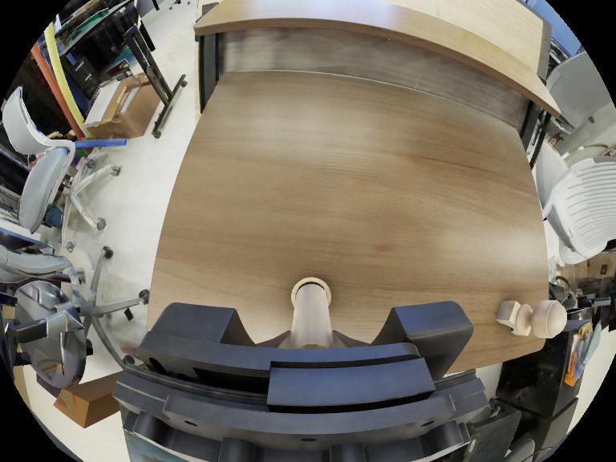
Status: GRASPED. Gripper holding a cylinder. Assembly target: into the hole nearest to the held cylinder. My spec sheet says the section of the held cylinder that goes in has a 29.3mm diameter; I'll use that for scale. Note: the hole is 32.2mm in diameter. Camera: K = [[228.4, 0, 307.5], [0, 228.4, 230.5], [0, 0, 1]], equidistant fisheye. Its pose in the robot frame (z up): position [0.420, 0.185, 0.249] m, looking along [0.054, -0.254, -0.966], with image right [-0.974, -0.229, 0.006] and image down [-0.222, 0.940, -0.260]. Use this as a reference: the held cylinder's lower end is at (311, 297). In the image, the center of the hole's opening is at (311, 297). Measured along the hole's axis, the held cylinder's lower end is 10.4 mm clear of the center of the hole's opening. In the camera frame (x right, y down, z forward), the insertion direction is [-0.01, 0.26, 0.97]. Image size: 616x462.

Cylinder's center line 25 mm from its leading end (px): (311, 310)
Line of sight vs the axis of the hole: 2 degrees
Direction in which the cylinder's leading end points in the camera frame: [0.01, -0.19, 0.98]
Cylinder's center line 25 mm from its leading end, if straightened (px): (311, 298)
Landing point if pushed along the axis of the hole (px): (311, 297)
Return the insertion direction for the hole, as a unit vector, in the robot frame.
[0.00, 0.00, -1.00]
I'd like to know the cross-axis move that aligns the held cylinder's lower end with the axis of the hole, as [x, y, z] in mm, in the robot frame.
[-0.1, -0.2, 0.0]
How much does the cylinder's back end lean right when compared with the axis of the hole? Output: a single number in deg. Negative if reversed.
-1
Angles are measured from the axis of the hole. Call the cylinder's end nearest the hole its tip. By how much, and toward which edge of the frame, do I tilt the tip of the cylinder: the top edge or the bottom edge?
26° toward the bottom edge
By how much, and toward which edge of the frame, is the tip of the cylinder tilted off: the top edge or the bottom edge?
26° toward the top edge
